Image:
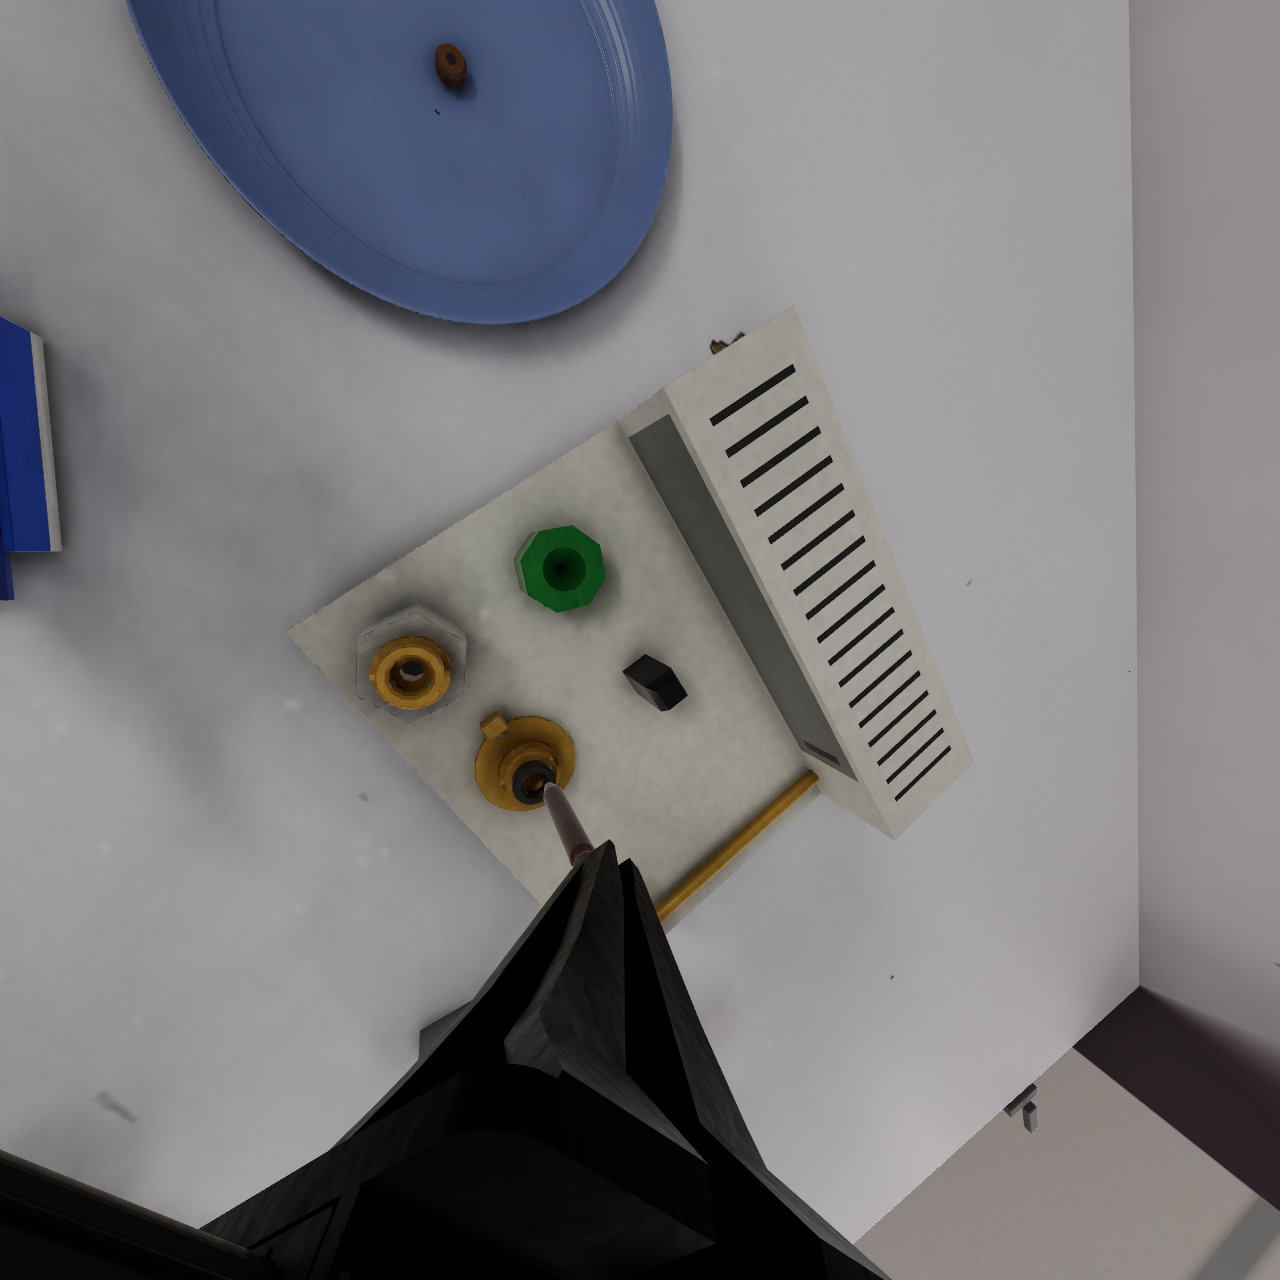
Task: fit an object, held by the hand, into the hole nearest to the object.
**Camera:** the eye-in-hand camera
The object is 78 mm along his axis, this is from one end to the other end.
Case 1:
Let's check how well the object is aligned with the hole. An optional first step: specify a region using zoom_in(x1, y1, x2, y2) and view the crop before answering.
zoom_in(500, 740, 600, 840)
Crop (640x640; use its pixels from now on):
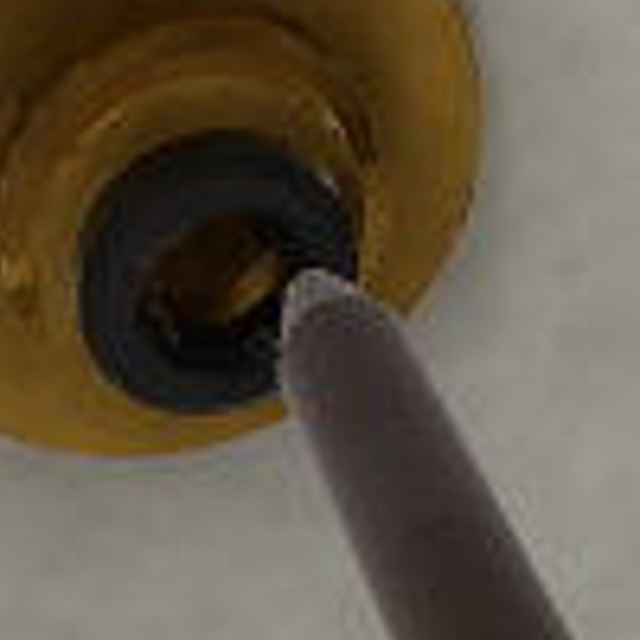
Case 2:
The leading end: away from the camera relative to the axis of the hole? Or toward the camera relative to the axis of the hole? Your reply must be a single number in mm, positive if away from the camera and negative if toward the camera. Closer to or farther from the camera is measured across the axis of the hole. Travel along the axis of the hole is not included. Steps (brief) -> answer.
Leading end at [313, 295], hole at [224, 291]
Gap along the axis ≈ 9.2 mm
Pushed straight in, it lands at [285, 233]
Its miss has a component of 26.5 px toward the camera
Scale that way ≈ 14.15 px/mm
Offset = 26.5 / 14.15 = 1.9 mm
Answer: -1.9
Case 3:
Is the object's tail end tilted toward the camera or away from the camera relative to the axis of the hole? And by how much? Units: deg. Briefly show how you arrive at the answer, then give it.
If it were straight, the object would be seen about 28° from end-on
It's seen about 22° from end-on
Its tail end leans 28 - 22 = 6° toward the camera, so its leading end points away from the camera
Answer: toward, 6°
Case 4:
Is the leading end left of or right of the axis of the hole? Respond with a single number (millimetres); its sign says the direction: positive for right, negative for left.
4.9
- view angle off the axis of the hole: 27°
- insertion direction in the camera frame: [-0.36, -0.17, 0.92]
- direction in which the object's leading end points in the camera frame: [-0.34, -0.08, 0.94]
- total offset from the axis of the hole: 5.2 mm
